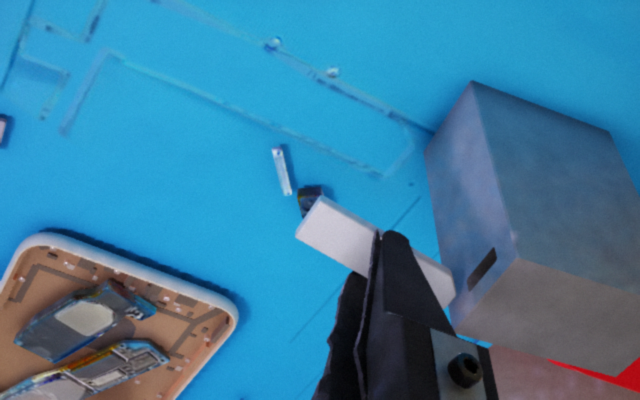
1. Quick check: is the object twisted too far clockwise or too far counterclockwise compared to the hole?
counterclockwise

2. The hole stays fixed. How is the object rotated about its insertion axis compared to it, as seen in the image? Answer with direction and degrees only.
counterclockwise 13 degrees

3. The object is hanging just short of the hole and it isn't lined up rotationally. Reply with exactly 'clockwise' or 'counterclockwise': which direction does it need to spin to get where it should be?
clockwise

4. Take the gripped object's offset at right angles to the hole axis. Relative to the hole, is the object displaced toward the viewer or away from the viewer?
Away from the viewer

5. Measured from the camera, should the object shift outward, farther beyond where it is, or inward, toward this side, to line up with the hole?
Inward

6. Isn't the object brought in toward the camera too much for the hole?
No

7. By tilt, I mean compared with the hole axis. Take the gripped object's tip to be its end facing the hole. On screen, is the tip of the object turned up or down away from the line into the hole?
down

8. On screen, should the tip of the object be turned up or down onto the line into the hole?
up

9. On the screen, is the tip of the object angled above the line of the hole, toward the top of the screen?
No

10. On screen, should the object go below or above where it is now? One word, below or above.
above

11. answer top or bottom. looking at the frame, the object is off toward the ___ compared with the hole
bottom

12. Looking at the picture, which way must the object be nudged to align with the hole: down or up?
Up

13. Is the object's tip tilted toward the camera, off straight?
Yes.

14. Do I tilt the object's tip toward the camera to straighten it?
No.

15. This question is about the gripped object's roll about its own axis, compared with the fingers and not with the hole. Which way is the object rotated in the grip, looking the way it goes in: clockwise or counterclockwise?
counterclockwise

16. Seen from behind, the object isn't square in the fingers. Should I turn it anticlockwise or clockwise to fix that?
clockwise
